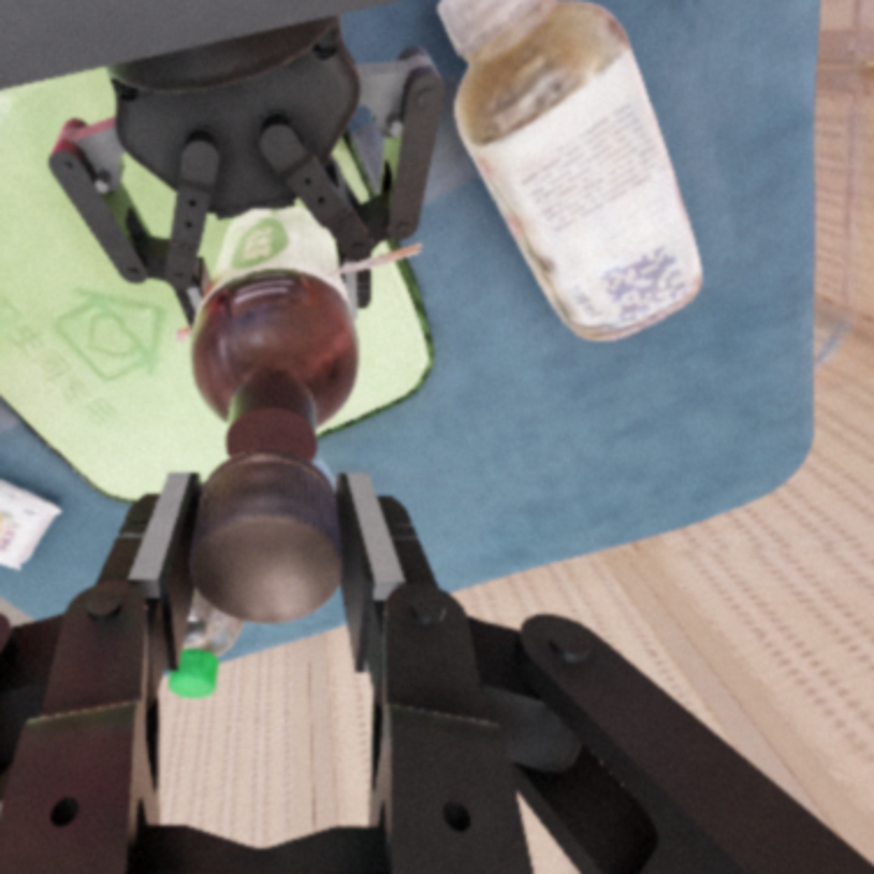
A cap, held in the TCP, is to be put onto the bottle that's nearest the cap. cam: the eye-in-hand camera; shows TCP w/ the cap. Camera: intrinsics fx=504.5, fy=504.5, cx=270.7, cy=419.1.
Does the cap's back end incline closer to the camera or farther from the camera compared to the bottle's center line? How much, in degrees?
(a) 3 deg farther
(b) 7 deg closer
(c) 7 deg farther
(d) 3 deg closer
b
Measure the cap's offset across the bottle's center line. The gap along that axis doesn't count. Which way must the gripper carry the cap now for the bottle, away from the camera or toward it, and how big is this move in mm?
Away from the camera, 7.0 mm.
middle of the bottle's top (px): (271, 445)
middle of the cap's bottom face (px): (268, 504)
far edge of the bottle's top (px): (269, 480)
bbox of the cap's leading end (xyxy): [200, 447, 335, 553]
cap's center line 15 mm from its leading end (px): (267, 548)
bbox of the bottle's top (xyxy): [224, 408, 317, 479]
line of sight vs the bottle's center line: 39 deg
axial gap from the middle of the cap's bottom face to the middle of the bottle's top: 30.8 mm
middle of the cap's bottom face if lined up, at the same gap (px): (268, 523)
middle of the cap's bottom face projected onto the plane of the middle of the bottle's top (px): (271, 427)
